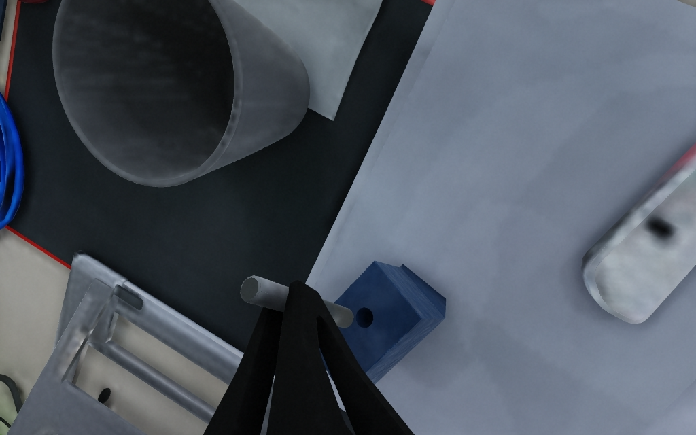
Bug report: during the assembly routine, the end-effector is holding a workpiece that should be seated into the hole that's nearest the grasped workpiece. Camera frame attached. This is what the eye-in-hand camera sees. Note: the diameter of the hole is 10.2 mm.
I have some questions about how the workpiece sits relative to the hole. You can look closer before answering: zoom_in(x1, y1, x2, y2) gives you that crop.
zoom_in(310, 270, 410, 370)
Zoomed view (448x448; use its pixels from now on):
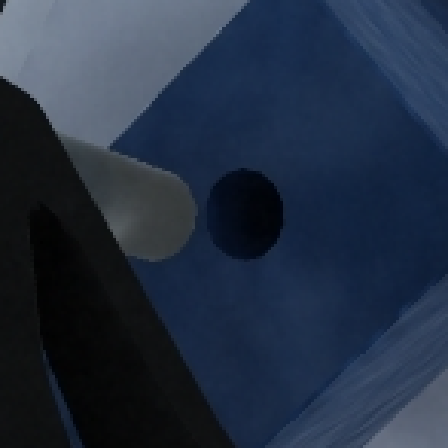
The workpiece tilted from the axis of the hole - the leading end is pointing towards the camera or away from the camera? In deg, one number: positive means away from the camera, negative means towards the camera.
+2
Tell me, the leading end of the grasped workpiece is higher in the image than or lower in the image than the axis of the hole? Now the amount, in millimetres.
0.3 mm lower
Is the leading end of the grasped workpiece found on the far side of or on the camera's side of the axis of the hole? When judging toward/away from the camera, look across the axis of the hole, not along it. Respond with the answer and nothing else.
camera's side
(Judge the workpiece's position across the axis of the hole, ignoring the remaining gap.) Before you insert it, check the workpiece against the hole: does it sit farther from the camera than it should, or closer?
Closer
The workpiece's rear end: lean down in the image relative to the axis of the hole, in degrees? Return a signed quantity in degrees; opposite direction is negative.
-8
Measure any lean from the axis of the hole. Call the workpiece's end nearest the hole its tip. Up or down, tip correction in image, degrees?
Up 8°
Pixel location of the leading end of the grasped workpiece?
[160, 216]
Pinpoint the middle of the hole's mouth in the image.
[244, 214]
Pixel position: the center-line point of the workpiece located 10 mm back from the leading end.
[111, 201]
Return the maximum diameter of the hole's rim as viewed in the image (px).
91
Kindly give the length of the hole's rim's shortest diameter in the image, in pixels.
77
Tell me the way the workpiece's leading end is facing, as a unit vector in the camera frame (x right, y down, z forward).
[0.47, 0.36, 0.80]
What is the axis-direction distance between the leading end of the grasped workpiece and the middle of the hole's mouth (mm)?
20.9
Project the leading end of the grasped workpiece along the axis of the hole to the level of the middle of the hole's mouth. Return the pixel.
[256, 216]
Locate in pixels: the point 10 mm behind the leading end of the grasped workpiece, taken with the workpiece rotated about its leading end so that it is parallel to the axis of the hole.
[107, 216]
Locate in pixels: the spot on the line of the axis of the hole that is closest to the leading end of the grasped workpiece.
[148, 214]
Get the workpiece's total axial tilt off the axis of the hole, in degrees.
9
